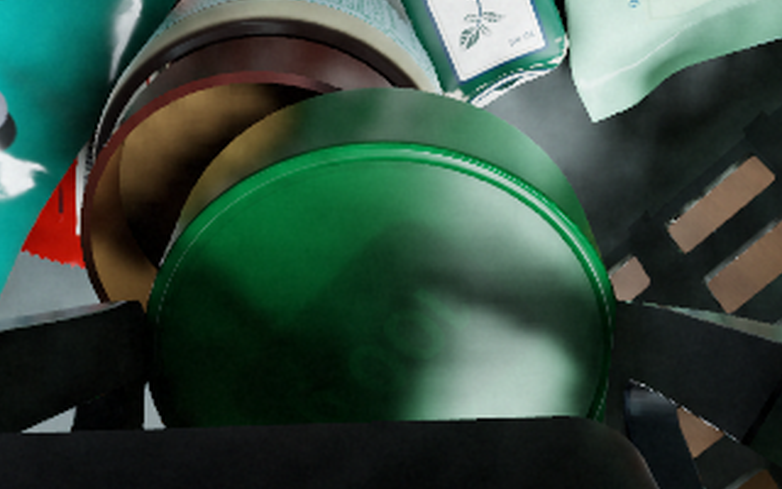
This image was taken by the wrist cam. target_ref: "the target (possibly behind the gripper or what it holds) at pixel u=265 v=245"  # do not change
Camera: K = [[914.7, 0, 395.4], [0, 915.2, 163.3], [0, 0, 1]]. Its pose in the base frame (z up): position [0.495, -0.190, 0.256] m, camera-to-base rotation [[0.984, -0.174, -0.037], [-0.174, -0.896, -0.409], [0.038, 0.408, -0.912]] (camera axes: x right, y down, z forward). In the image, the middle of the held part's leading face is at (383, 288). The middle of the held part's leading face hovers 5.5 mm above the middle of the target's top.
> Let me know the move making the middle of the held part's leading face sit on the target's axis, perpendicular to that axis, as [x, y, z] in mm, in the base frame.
[-17.7, 8.2, 0.0]
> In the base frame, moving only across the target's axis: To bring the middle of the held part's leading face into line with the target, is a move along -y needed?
No
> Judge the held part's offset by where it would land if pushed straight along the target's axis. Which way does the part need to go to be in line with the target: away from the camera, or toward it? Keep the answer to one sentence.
It needs to go toward the camera.
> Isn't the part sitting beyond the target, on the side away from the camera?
Yes
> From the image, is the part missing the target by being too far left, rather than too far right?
No
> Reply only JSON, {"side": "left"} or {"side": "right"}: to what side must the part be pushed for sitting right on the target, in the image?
{"side": "left"}
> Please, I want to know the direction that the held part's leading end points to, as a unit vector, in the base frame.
[0.02, -0.02, -1.00]
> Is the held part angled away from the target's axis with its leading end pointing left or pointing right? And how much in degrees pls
2° right
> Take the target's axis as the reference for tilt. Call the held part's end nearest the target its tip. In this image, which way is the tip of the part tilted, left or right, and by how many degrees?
Right, 2 degrees
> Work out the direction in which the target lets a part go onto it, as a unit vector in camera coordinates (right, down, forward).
[-0.04, -0.41, 0.91]
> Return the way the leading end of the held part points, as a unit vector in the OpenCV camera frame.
[-0.01, -0.40, 0.92]
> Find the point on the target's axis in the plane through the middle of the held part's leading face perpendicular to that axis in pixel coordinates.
(262, 263)
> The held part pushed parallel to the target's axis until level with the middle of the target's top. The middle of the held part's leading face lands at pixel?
(382, 270)
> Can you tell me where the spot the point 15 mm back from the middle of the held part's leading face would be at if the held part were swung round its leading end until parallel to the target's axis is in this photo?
(386, 343)
